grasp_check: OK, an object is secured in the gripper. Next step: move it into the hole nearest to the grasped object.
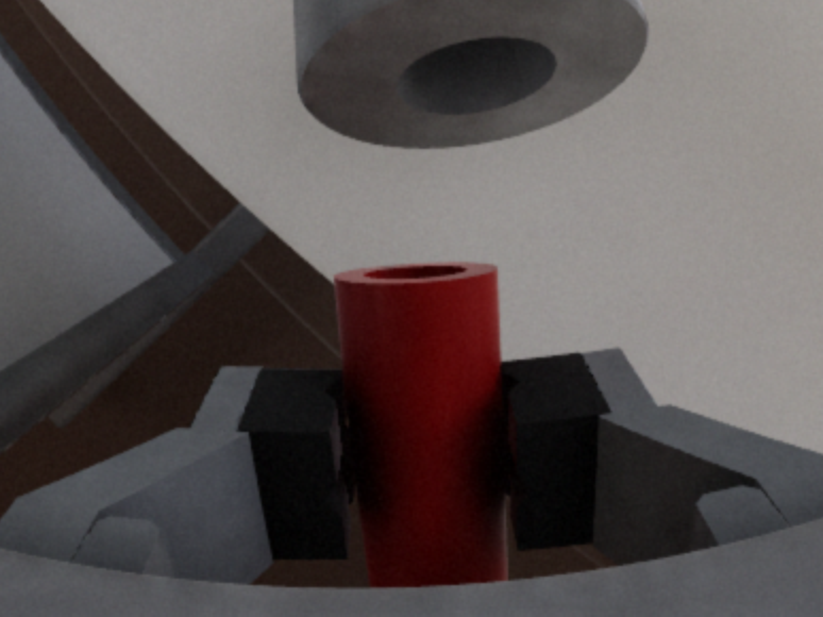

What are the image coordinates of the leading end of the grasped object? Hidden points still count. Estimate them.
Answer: (415, 272)
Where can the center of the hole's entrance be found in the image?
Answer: (477, 79)
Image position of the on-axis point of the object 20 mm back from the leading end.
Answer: (426, 433)
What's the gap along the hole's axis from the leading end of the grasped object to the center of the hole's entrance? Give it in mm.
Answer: 24.1 mm
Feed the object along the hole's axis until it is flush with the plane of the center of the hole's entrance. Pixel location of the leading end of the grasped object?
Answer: (391, 88)
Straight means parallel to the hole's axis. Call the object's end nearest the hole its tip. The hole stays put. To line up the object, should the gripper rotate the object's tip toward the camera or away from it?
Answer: Rotate the tip 19° away from the camera.
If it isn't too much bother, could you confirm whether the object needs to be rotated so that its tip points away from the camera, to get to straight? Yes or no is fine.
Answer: Yes
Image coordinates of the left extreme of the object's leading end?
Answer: (334, 275)
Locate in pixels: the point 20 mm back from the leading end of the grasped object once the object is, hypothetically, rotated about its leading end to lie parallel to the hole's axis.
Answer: (440, 441)
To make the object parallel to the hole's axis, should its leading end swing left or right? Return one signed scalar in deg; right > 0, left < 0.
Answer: -5
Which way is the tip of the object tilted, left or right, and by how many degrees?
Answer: Right, 5 degrees
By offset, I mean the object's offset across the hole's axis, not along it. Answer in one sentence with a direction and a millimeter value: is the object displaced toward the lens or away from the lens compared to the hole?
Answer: It is displaced 1.1 mm toward the lens.
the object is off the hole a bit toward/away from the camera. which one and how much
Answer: toward, 1.1 mm
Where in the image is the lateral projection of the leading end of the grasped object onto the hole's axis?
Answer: (510, 259)
